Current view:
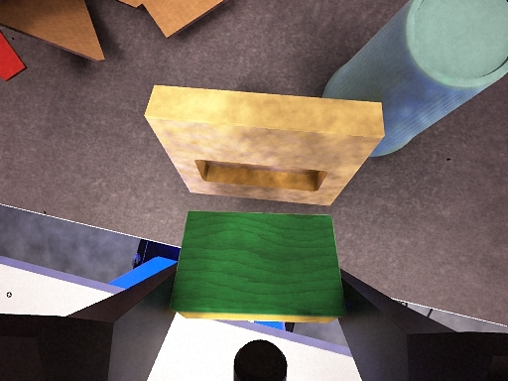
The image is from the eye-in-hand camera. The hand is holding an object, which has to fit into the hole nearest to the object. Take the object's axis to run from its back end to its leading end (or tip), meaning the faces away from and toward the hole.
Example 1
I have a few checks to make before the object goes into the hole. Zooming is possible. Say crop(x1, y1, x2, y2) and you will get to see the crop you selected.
crop(160, 80, 430, 350)
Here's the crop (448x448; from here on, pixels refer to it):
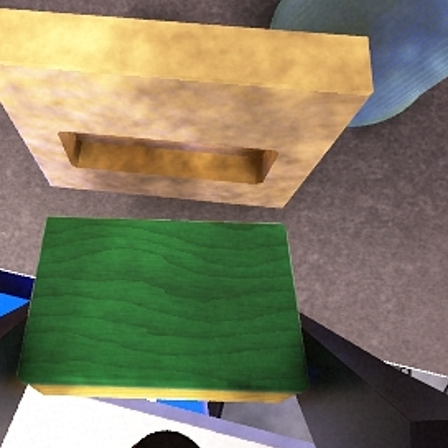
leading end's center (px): (164, 236)
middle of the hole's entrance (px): (166, 159)
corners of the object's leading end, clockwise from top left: (45, 213), (286, 221), (266, 256), (60, 250)
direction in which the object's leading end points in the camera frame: [0.03, -0.84, 0.54]
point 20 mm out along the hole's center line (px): (160, 212)

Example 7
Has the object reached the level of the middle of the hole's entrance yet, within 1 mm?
no
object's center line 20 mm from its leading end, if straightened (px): (158, 300)
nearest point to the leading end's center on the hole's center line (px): (157, 239)
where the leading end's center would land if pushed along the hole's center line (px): (173, 154)

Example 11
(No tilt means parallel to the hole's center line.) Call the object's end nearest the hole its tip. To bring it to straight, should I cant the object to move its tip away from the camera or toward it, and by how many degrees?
Tip toward the camera, 10°

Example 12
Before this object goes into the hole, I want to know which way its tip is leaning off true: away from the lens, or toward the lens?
Away from the lens

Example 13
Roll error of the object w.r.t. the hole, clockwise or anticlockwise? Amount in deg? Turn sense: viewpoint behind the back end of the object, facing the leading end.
0 degrees

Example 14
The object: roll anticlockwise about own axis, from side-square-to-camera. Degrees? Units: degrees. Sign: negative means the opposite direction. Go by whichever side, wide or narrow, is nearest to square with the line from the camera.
-1

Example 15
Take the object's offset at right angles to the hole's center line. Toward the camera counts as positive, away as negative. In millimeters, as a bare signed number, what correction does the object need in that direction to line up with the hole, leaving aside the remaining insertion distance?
-4.4

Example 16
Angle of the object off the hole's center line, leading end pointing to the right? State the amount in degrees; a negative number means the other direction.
-4
